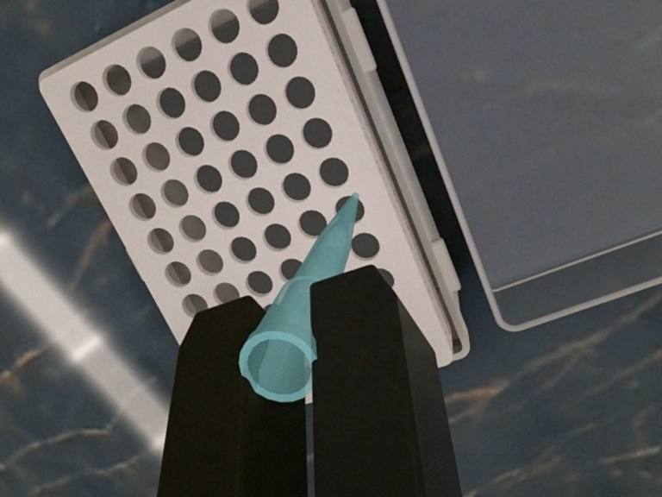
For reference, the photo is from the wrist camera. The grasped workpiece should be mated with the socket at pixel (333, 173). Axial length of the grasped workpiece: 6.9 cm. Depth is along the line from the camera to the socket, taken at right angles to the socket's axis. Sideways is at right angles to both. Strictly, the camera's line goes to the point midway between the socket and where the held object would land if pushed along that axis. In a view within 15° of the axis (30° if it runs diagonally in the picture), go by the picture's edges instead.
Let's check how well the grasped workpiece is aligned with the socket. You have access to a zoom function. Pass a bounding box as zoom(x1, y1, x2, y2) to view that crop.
zoom(280, 100, 450, 270)
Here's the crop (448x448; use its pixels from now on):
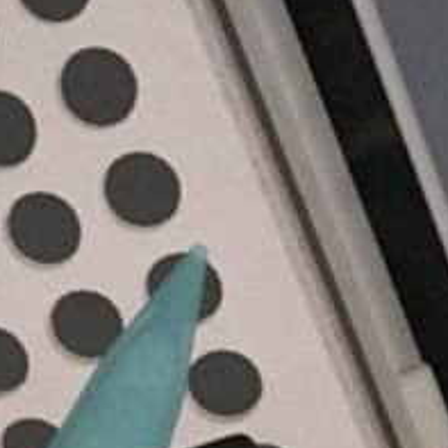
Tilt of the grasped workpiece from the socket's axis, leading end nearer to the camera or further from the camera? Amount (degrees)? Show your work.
If it were straight, the grasped workpiece would be seen about 16° from end-on
It's seen about 18° from end-on
Its rear end leans 18 - 16 = 2° further from the camera, so its leading end points nearer to the camera
So: Nearer, 2 deg
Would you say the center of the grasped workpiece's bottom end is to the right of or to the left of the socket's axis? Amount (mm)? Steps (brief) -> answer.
Leading end at (198, 252), socket at (140, 192)
Gap along the axis ≈ 15.2 mm
Pushed straight in, it lands at (218, 211)
Its miss has a component of 76.9 px to the right
Scale that way ≈ 10.52 px/mm
Offset = 76.9 / 10.52 = 7.3 mm
So: Right, 7.3 mm
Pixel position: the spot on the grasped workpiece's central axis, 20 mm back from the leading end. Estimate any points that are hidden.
(164, 328)
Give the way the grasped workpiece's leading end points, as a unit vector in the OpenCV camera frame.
[0.17, -0.36, 0.92]
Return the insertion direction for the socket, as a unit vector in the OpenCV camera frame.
[0.16, -0.34, 0.93]
